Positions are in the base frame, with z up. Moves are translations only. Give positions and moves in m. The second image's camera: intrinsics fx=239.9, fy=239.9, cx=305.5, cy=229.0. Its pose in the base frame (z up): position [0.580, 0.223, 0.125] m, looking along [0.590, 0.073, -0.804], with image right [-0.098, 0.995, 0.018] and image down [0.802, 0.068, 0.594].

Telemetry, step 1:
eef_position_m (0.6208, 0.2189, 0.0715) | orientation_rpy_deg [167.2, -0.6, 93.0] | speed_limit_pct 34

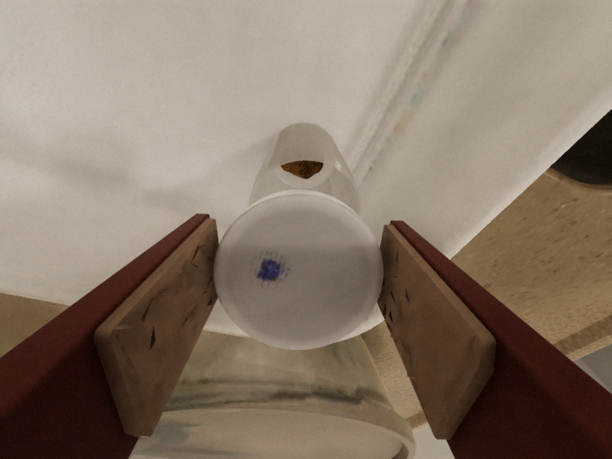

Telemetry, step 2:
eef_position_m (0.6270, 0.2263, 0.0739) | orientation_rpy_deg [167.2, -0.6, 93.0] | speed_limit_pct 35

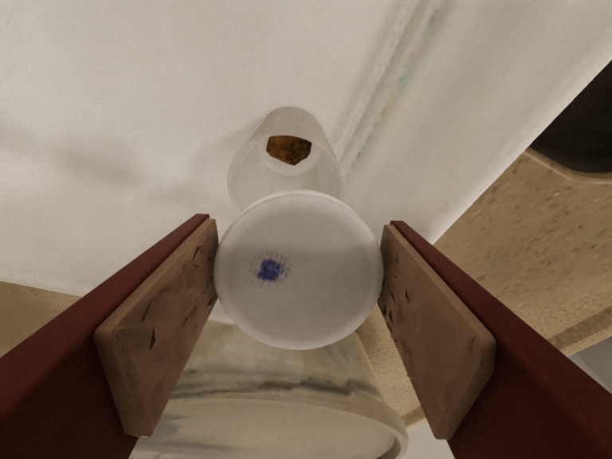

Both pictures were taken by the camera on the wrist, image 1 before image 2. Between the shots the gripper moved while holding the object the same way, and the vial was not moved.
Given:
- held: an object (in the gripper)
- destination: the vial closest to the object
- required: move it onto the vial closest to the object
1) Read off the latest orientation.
[167.2, -0.6, 93.0]

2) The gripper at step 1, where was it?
(0.6208, 0.2189, 0.0715)
